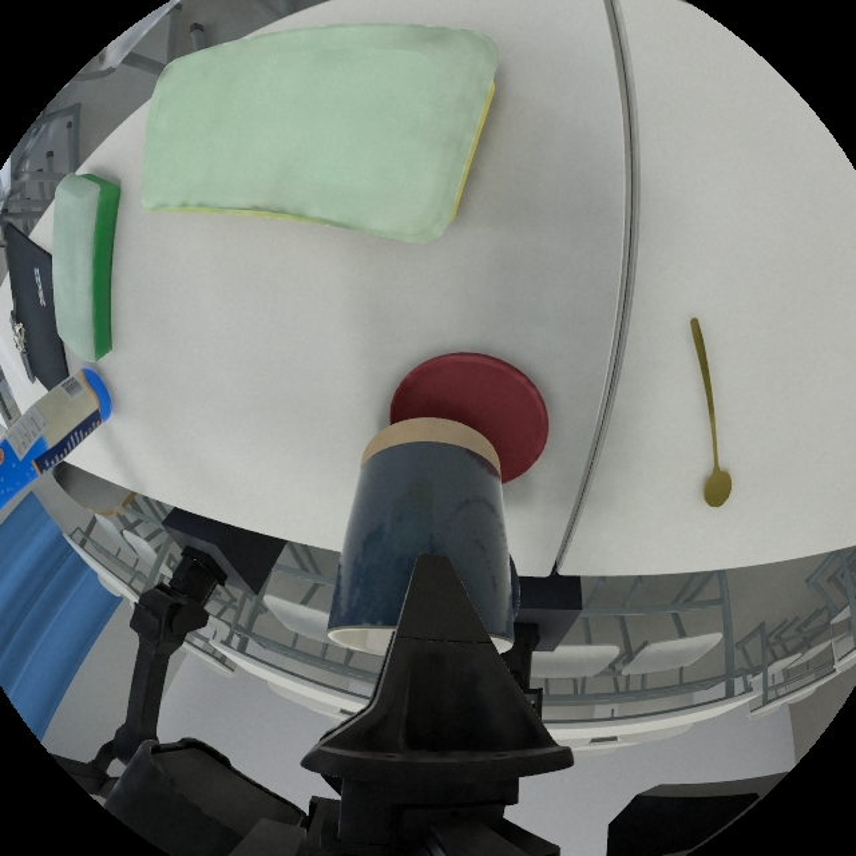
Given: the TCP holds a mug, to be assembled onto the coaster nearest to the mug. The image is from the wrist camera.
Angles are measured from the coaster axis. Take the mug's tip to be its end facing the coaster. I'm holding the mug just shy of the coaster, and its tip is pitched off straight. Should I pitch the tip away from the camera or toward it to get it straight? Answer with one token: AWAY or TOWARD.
AWAY
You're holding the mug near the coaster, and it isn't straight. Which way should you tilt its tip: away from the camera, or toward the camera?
away
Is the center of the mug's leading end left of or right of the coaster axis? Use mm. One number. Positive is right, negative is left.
-15.4
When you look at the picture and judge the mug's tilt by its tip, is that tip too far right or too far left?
The tip is too far left.
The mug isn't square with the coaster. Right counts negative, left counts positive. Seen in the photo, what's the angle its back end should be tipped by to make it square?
10°
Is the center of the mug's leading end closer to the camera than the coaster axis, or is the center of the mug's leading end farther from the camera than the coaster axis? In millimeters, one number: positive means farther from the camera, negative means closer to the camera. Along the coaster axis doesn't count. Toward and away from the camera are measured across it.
22.2
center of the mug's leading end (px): [430, 463]
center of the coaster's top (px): [467, 430]
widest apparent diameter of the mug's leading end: 129 px
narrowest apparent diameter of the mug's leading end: 84 px
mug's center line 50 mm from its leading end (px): [426, 541]
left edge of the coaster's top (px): [388, 411]
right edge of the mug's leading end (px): [493, 470]
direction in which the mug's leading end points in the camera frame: [0.05, -0.69, 0.72]
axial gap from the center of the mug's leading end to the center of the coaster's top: 9.3 mm
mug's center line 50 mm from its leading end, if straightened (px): [410, 532]
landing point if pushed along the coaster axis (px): [433, 453]
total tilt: 12°
